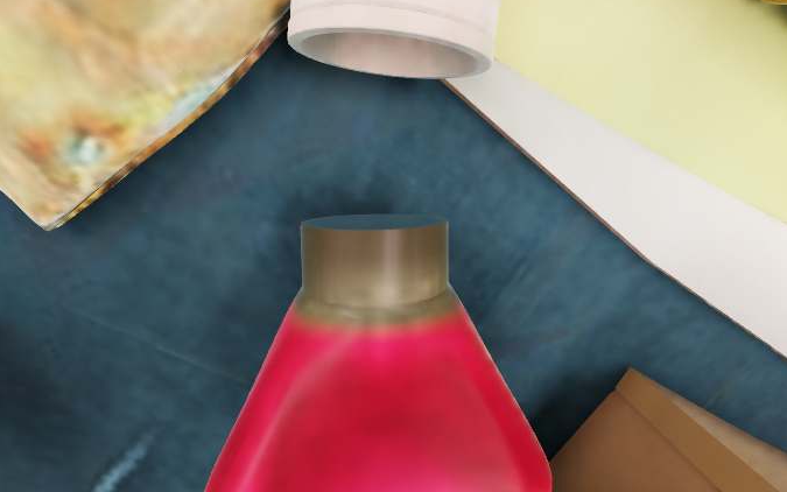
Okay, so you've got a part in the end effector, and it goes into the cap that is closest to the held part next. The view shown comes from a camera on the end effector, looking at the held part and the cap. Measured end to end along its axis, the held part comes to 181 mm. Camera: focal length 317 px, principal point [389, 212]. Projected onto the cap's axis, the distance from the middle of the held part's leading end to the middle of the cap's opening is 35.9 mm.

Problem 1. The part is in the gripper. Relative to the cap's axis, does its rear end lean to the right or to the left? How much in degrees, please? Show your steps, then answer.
Leading end at [374, 220]
50 mm back along its center line: [378, 415]
If it were straight, that would be at [358, 389]
The difference has a component of 21.3 px to the right
At about 3.72 px/mm, that's 21.3 / 3.72 = 5.7 mm
Its rear end leans asin(5.7 / 50) = 7° that way, so its leading end points to the left
So: 7° right

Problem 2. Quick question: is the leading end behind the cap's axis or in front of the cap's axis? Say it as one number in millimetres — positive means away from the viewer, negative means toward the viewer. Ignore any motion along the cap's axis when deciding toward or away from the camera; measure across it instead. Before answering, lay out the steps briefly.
Leading end at [374, 220], cap at [390, 60]
Gap along the axis ≈ 35.9 mm
Pushed straight in, it lands at [390, 60]
Its miss has a component of 0.3 px away from the viewer
Scale that way ≈ 0.99 px/mm
Offset = 0.3 / 0.99 = 0.3 mm
So: 0.3

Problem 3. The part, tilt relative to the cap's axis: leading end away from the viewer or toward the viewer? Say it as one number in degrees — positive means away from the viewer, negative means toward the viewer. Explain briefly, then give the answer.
If it were straight, the part would be seen about 106° from end-on
It's seen about 96° from end-on
Its rear end leans 106 - 96 = 10° toward the viewer, so its leading end points away from the viewer
So: 10

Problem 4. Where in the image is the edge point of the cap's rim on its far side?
[389, 74]

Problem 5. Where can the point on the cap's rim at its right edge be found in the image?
[476, 70]

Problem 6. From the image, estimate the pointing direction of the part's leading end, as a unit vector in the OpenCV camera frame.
[-0.01, -1.00, -0.08]

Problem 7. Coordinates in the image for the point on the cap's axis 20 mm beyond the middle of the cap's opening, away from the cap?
[381, 154]
